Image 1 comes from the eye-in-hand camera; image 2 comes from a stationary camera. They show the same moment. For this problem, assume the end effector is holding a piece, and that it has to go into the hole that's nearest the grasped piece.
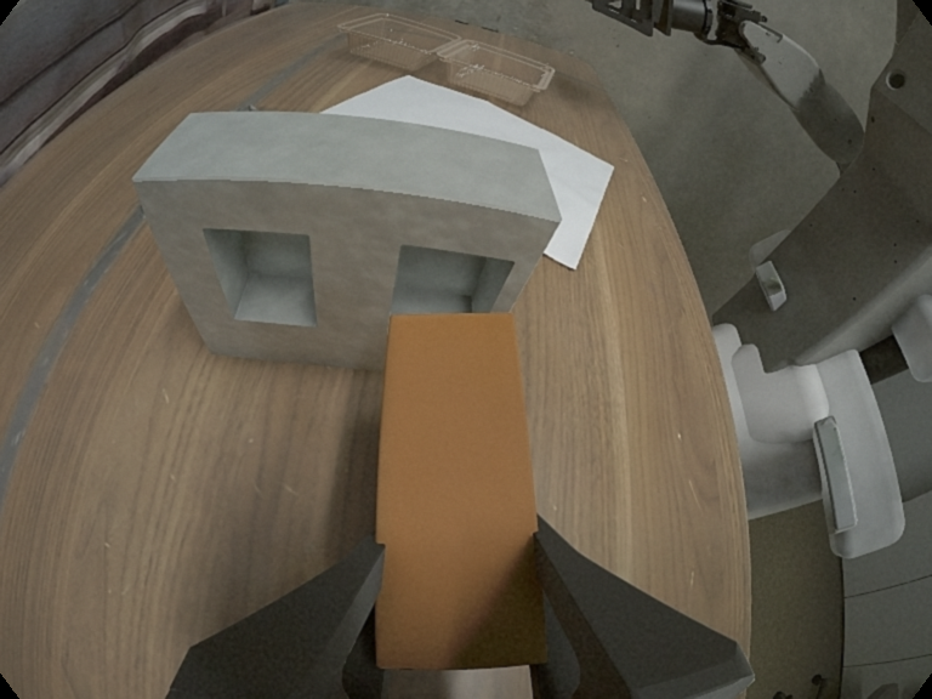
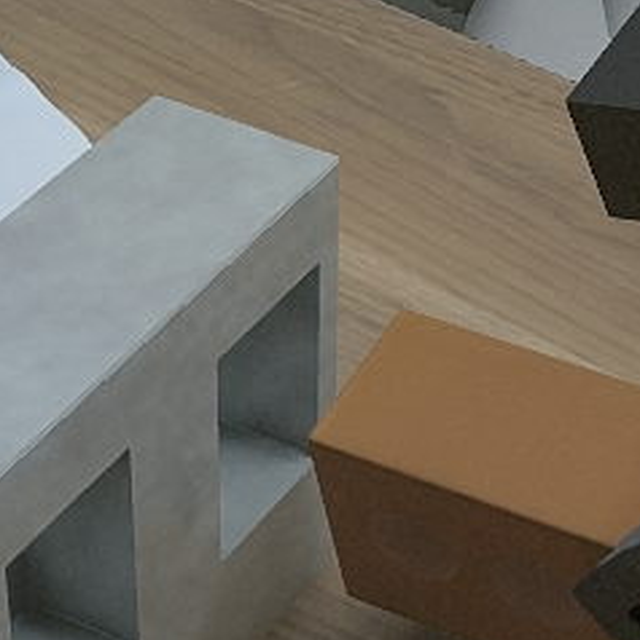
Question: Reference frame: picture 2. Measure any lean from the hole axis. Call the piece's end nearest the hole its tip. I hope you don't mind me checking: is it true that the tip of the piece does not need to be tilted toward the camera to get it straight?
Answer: No
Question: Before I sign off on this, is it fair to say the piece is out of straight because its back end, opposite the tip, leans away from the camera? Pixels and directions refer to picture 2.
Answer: No
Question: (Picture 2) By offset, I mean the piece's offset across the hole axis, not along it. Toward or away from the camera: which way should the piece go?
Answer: Toward the camera
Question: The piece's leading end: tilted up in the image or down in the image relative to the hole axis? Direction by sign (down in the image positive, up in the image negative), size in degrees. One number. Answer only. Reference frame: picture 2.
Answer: 1
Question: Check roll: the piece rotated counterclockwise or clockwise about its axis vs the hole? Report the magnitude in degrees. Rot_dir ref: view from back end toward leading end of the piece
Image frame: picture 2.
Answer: counterclockwise, 14°
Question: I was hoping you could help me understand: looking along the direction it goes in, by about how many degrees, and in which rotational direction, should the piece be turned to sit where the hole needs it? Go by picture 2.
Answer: 14° clockwise
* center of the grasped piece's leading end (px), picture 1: [452, 357]
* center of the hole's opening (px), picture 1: [443, 301]
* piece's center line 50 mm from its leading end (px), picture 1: [456, 493]
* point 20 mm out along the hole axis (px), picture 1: [444, 345]
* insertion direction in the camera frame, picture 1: [-0.04, -0.86, 0.52]
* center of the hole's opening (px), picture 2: [270, 412]
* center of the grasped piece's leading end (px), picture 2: [371, 452]
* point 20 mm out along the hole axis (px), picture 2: [352, 444]
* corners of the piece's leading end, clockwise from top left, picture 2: [399, 303], [432, 466], [345, 597], [303, 437]
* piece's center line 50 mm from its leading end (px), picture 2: [586, 528]
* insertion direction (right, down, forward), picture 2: [-0.87, -0.31, 0.37]
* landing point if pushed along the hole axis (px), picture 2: [280, 417]
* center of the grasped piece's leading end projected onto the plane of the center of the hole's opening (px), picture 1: [451, 309]
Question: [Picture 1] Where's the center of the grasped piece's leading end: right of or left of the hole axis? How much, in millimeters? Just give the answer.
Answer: right, 3.1 mm
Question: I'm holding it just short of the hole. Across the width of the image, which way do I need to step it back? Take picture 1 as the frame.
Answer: To the left.
